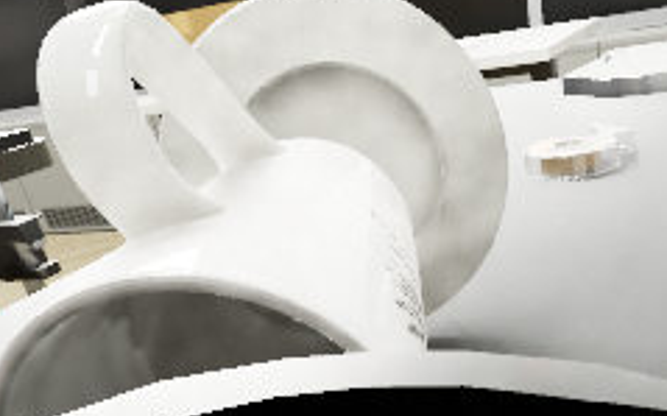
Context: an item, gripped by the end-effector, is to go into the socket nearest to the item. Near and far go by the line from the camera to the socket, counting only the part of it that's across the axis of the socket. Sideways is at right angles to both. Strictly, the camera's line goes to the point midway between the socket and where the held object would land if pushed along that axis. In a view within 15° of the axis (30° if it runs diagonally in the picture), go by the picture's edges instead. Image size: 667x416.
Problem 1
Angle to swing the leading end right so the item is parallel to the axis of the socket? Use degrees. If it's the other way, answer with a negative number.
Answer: 0
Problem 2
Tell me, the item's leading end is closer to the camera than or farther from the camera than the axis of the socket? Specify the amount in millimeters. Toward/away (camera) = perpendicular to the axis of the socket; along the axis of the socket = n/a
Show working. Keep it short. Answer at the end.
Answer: Leading end at x=314, y=240, socket at x=336, y=181
Gap along the axis ≈ 13.4 mm
Pushed straight in, it lands at x=318, y=229
Its miss has a component of 50.7 px farther from the camera
Scale that way ≈ 2.74 px/mm
Offset = 50.7 / 2.74 = 18.5 mm
Final answer: Farther, 18.5 mm
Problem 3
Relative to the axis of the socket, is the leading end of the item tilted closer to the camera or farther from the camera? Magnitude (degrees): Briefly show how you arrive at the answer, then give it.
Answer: If it were straight, the item would be seen about 19° from end-on
It's seen about 23° from end-on
Its tail end leans 23 - 19 = 4° farther from the camera, so its leading end points closer to the camera
Final answer: Closer, 4 degrees
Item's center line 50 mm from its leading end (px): x=287, y=304
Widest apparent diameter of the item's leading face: 205 px
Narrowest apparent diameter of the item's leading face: 185 px
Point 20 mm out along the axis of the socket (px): x=330, y=195
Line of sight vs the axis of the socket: 14 degrees
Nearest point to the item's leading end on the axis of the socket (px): x=332, y=190
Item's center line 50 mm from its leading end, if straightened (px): x=292, y=294
